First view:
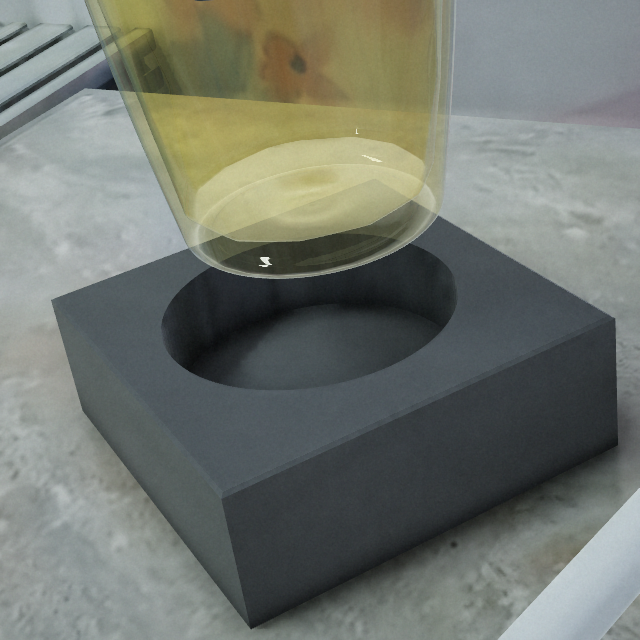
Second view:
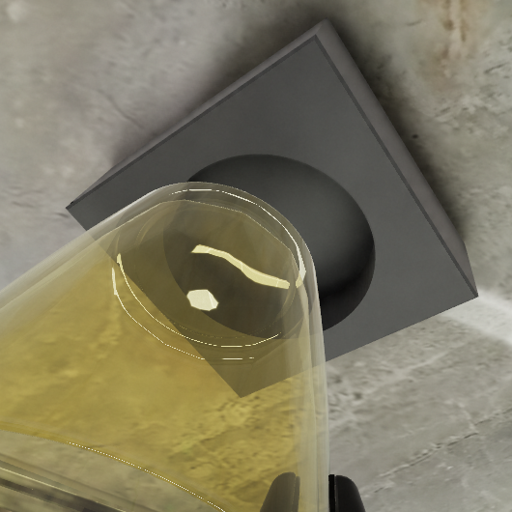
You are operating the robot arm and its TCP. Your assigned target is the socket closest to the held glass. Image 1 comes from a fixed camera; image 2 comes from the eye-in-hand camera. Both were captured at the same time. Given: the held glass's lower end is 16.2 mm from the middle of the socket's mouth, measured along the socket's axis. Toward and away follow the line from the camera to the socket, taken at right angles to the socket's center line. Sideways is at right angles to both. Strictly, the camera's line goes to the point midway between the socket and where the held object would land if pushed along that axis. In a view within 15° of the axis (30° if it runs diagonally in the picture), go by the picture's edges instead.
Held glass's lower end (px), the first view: (313, 216)
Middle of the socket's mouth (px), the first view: (308, 304)
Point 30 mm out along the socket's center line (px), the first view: (289, 188)
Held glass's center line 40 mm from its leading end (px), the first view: (285, 53)
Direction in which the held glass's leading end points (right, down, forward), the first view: [0.15, 0.84, 0.51]
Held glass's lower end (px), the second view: (214, 273)
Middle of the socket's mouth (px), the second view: (267, 255)
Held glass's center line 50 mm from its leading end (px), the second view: (153, 402)
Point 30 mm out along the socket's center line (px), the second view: (247, 311)
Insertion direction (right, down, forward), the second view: [0.12, -0.48, 0.87]
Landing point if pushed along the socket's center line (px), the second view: (227, 246)
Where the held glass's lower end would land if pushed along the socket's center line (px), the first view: (323, 276)
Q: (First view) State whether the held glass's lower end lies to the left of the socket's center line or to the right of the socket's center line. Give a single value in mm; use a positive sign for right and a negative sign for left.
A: 4.5
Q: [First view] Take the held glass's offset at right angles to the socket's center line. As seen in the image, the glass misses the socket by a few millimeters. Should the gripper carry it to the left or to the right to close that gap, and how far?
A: To the left, 4.5 mm
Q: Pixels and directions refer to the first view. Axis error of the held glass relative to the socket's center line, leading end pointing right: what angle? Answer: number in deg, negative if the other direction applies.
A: 1
